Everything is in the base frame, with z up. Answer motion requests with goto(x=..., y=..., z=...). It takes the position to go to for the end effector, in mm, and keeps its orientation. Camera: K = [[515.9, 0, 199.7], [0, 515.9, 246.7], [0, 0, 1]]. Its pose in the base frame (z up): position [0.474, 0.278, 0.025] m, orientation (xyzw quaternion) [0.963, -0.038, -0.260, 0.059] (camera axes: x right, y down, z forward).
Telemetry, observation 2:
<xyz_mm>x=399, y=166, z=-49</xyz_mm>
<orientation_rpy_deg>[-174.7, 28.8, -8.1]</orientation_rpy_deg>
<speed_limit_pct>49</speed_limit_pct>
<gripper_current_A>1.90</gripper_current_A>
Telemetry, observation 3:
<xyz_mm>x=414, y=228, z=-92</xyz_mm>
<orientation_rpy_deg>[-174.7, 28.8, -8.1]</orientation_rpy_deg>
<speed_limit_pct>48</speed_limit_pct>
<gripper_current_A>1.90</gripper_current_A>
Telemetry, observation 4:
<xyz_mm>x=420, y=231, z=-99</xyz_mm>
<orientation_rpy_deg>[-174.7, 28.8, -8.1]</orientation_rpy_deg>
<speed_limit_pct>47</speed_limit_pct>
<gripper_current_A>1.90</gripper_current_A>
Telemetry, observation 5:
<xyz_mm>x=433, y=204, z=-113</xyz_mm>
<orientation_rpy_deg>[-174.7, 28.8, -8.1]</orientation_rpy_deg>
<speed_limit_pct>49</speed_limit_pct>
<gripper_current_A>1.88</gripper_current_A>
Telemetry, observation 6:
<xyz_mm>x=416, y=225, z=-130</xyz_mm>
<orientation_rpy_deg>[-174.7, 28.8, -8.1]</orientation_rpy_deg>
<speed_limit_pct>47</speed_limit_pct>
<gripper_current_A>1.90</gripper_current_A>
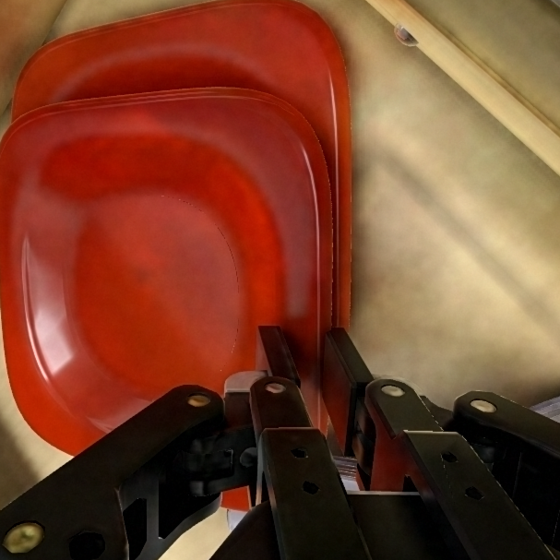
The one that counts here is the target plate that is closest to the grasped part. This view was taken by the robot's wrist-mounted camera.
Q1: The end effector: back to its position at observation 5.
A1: goto(x=433, y=204, z=-113)
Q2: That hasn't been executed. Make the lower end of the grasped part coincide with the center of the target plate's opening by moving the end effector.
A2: goto(x=416, y=254, z=-132)
